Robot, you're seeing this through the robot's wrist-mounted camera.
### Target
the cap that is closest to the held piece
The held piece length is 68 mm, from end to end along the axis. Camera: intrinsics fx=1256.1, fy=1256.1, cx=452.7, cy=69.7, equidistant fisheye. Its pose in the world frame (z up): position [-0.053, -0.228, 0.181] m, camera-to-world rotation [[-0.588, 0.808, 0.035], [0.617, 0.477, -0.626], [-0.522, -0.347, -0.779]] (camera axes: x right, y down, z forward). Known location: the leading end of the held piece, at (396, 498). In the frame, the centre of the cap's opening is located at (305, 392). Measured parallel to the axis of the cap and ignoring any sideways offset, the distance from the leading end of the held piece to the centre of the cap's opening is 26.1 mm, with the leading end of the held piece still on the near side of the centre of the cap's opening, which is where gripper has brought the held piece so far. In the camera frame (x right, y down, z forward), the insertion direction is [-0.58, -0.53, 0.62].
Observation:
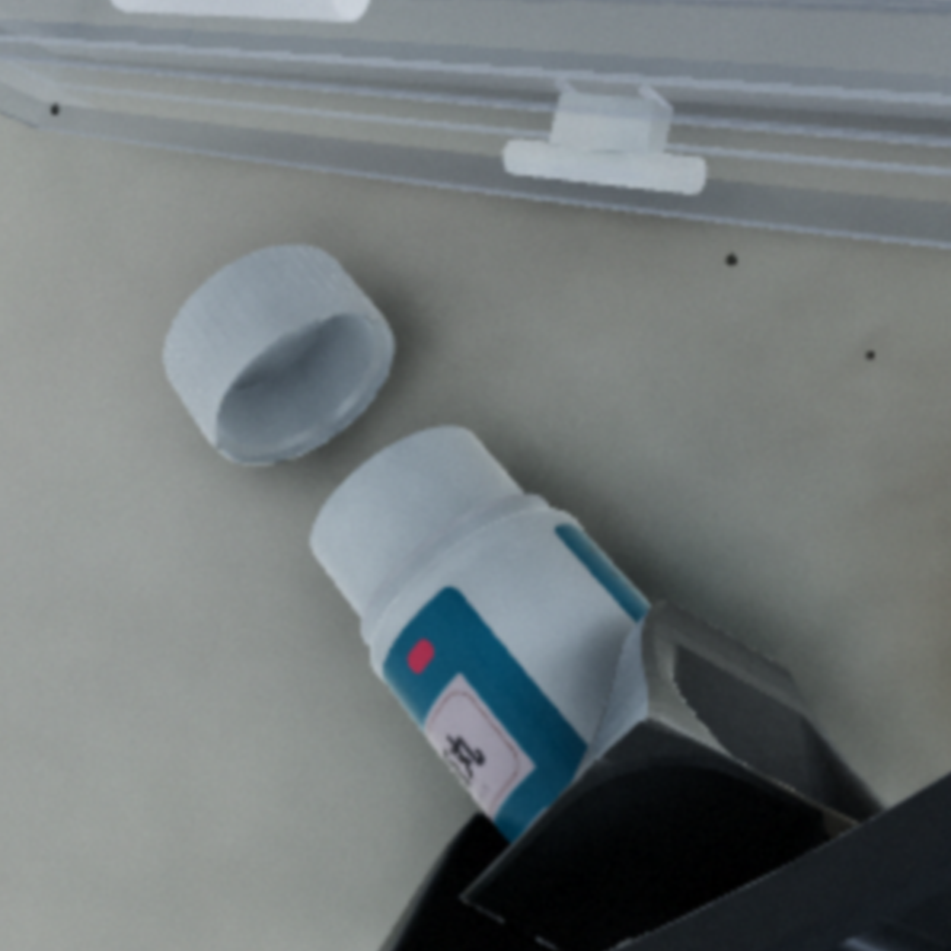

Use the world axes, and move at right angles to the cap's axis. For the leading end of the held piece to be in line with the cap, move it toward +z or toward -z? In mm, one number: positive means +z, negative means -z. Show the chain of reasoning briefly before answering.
Move to the right ≈ -1.1 mm, along [-0.91, 0.06, -0.40]
Move further from the camera ≈ 1.4 mm, along [0.40, -0.03, -0.92]
z: -1.1 × -0.4 + 1.4 × -0.92 = -0.8 mm
So: -0.8
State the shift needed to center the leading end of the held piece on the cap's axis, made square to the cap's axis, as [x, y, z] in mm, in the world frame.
[1.6, -0.1, -0.9]
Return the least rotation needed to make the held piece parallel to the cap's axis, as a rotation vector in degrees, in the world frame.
[0, 0, 0]
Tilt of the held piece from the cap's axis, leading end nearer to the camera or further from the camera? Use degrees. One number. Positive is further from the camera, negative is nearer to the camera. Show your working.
Leading end at (396, 498)
30 mm back along its center line: (513, 642)
If it were straight, that would be at (514, 642)
The difference has a component of 0.6 px nearer to the camera
At about 2.05 px/mm, that's 0.6 / 2.05 = 0.3 mm
Its back end leans asin(0.3 / 30) = 1° that way, so its leading end points further from the camera
So: 1
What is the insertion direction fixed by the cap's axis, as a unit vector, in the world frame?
[-0.07, -1.00, 0.00]
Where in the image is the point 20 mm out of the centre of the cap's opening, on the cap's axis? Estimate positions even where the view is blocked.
(371, 477)
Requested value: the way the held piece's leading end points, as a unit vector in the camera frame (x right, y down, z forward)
[-0.57, -0.52, 0.63]
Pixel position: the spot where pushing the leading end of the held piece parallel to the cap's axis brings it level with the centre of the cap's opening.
(308, 384)
